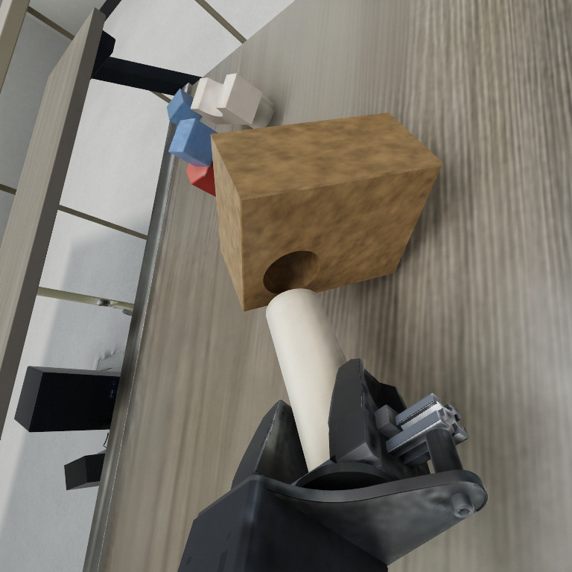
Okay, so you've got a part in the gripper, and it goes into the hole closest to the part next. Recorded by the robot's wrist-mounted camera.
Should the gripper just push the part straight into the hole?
Not yet. Tilt the part's back end 4 degrees right and 9 degrees farther from the camera, pivoting on its leading end. Move the part 7.5 mm right and 10.2 mm closer to the camera. Then guide it straight in.
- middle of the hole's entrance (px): [292, 273]
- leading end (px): [293, 308]
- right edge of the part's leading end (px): [319, 296]
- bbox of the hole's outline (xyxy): [263, 250, 320, 293]
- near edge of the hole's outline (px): [284, 255]
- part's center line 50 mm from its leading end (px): [322, 392]
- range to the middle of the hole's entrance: 19.5 cm

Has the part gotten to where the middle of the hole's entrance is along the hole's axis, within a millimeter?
no
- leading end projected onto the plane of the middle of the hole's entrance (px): [284, 289]
